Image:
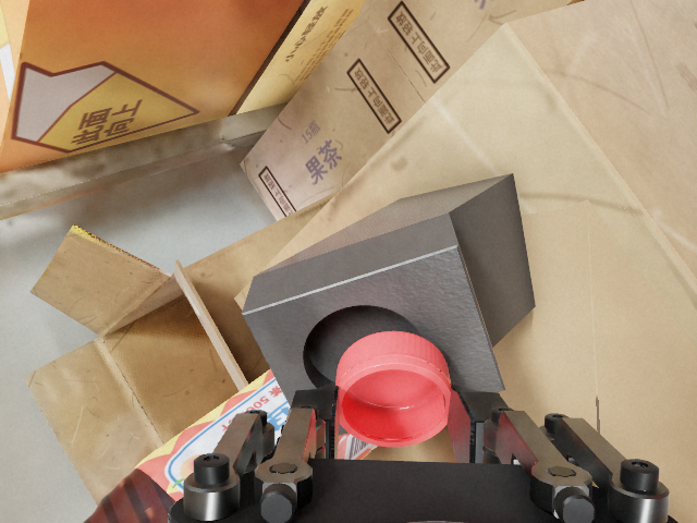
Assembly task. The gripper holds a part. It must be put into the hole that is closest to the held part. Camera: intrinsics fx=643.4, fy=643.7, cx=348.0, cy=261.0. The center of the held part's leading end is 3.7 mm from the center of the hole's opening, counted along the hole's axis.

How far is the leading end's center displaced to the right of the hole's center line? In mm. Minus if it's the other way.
9.6

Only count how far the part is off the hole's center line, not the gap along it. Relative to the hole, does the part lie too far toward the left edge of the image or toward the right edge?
It lies too far toward the right edge.

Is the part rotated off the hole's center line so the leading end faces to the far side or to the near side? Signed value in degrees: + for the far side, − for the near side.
-7

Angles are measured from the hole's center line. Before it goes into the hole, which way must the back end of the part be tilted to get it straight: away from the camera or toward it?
The back end must be tilted 7° toward the camera.

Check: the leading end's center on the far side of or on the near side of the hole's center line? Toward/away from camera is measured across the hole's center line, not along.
far side
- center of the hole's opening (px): (364, 358)
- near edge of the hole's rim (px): (362, 305)
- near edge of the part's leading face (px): (391, 328)
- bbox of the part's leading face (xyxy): [338, 328, 446, 407]
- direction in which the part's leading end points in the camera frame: [0.02, -0.56, 0.83]
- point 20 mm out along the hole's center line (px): (364, 393)
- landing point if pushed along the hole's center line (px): (391, 364)
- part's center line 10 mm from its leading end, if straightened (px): (393, 387)
